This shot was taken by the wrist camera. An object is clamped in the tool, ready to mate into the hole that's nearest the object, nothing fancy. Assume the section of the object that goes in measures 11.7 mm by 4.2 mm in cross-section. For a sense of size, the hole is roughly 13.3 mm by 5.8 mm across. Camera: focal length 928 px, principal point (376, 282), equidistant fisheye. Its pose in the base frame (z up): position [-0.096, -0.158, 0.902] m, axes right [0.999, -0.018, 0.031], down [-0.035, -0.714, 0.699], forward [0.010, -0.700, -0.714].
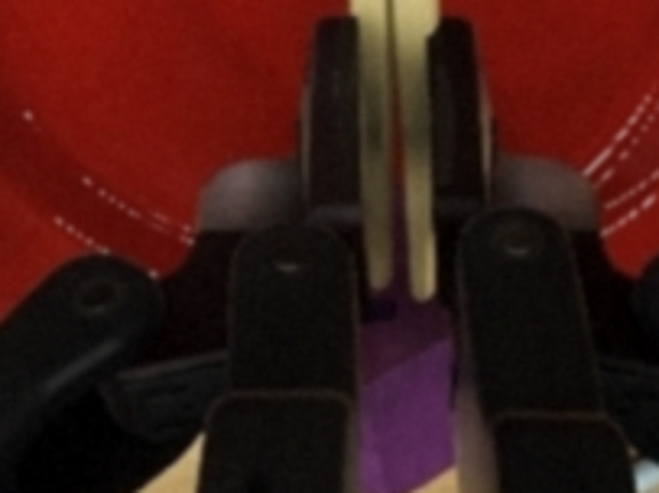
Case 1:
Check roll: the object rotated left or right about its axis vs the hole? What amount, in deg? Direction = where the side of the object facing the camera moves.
26° left

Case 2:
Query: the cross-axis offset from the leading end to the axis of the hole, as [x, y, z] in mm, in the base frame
[-7.8, -0.9, 1.3]

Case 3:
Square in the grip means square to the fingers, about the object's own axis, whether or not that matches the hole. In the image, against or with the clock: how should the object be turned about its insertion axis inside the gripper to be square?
against the clock

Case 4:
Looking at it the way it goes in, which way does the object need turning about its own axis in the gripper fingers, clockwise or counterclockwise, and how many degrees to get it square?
23° counterclockwise

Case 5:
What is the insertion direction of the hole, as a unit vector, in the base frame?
[0.12, -0.99, 0.00]

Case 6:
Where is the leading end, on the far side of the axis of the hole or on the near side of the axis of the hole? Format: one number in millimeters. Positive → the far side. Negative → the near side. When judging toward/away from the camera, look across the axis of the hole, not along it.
1

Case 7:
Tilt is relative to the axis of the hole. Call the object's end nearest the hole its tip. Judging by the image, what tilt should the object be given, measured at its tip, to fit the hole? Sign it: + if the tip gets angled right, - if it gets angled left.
6°

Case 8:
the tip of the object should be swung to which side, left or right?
right

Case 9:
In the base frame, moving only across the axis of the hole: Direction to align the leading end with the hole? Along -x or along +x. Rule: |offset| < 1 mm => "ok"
-x

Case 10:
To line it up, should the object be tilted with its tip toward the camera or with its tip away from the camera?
Tilt it 2° with its tip toward the camera.

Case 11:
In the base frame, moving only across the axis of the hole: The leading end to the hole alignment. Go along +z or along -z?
+z
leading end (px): (401, 286)
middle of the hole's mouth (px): (359, 312)
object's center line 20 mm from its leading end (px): (399, 197)
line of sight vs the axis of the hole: 44°
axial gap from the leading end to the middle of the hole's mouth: 4 mm
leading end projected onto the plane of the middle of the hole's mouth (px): (403, 301)
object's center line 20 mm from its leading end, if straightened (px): (386, 196)
